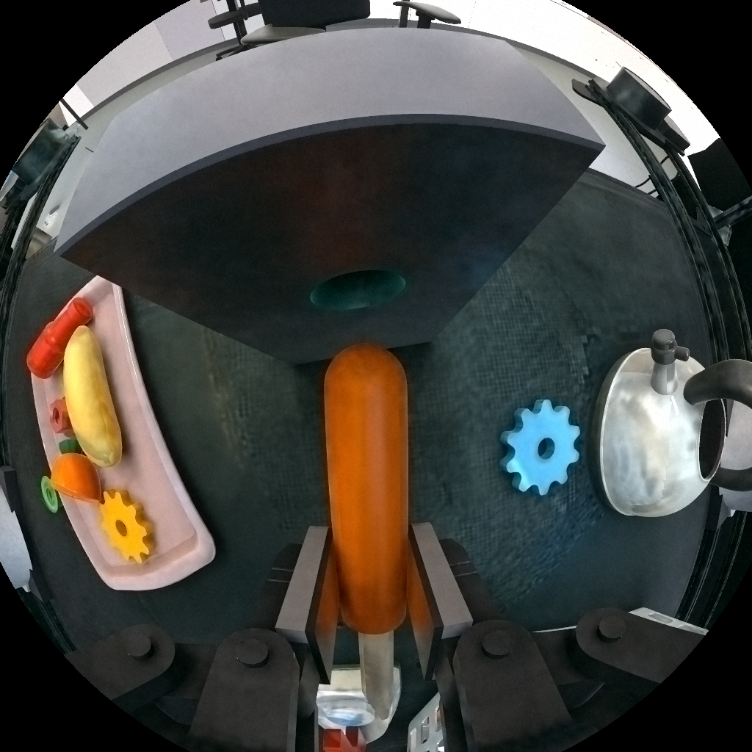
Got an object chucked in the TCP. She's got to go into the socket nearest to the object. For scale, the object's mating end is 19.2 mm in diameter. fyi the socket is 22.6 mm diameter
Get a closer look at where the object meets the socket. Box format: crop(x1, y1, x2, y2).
crop(140, 260, 540, 660)
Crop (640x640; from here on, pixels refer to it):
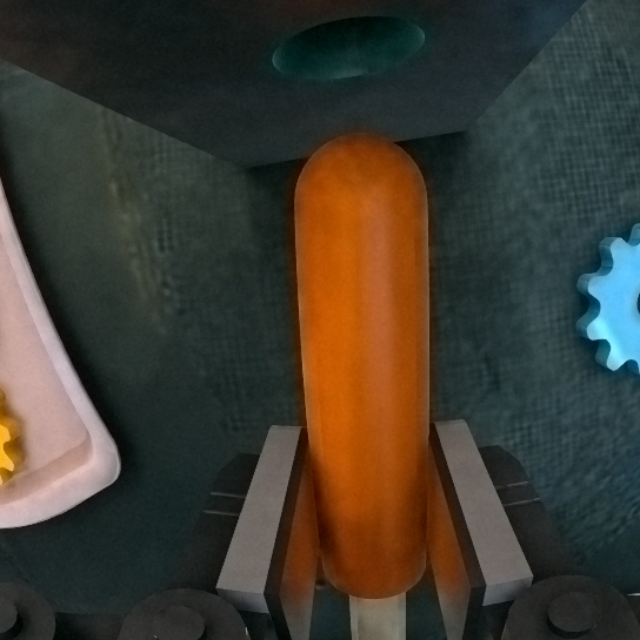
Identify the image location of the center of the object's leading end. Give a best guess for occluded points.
(359, 133)
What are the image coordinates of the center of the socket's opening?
(349, 52)
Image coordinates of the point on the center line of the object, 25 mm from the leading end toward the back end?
(363, 306)
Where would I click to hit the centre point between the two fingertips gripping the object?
(370, 491)
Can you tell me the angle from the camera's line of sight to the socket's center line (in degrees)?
68
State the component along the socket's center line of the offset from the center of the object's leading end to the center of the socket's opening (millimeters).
12
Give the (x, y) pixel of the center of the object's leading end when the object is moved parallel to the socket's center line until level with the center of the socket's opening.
(346, 56)
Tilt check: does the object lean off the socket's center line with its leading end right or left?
Right
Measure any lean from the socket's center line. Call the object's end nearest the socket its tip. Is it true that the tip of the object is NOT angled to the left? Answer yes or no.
yes
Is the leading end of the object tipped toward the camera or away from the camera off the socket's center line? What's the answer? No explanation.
Toward
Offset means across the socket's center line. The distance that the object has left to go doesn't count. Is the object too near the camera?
No
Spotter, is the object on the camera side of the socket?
No
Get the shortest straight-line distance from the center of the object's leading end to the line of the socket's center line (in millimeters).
2
